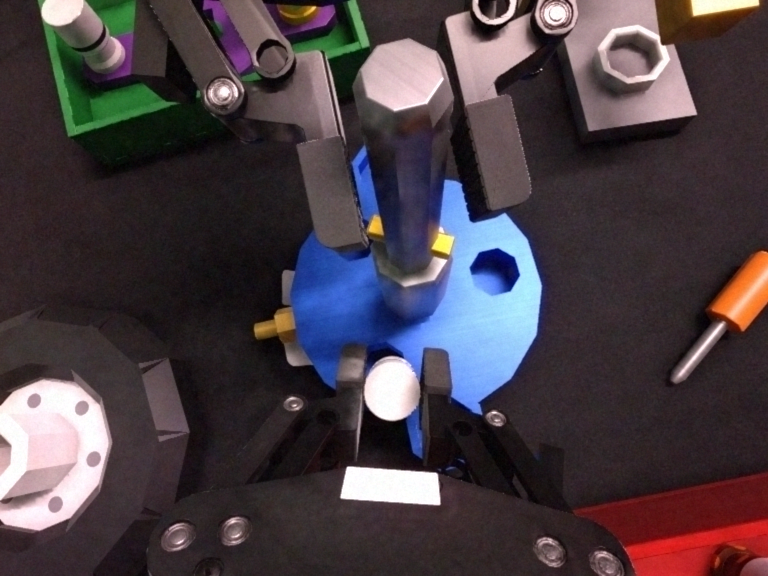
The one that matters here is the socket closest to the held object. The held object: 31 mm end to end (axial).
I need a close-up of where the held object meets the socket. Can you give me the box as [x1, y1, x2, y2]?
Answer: [320, 310, 460, 450]
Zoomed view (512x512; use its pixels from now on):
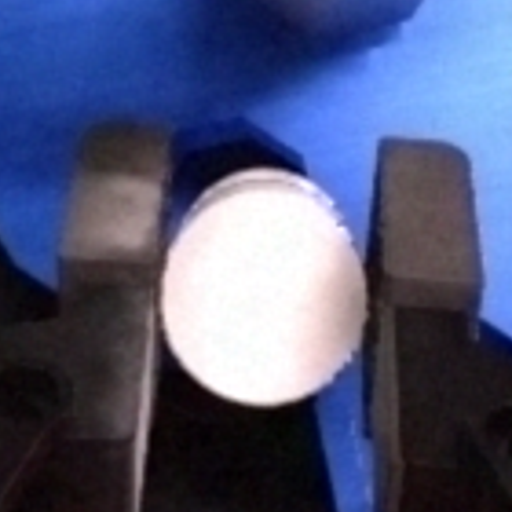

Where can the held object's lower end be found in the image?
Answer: [264, 257]

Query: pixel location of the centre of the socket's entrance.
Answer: [224, 210]

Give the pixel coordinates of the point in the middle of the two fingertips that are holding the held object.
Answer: [268, 216]

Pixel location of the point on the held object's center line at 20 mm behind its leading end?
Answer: [264, 281]

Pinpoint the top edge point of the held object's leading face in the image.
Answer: [264, 168]

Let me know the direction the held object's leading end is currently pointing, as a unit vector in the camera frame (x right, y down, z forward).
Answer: [0.02, 0.08, 1.00]

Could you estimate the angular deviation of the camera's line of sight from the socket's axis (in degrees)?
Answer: 6

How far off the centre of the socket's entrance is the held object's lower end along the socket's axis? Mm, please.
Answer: Can't tell exactly when looking along the axis: probably 0 to 9 mm. A look from the side would help.

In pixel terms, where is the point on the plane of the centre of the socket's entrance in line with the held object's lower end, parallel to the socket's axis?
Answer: [265, 258]

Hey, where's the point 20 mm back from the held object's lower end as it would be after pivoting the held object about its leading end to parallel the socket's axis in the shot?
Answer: [252, 245]

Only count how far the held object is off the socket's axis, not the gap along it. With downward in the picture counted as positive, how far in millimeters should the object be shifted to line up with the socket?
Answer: -5 mm

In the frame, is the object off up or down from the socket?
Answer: down

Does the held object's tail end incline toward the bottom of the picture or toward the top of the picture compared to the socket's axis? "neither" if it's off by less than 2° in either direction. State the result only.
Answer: down

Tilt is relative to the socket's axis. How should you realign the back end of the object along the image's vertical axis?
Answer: Tilt it up
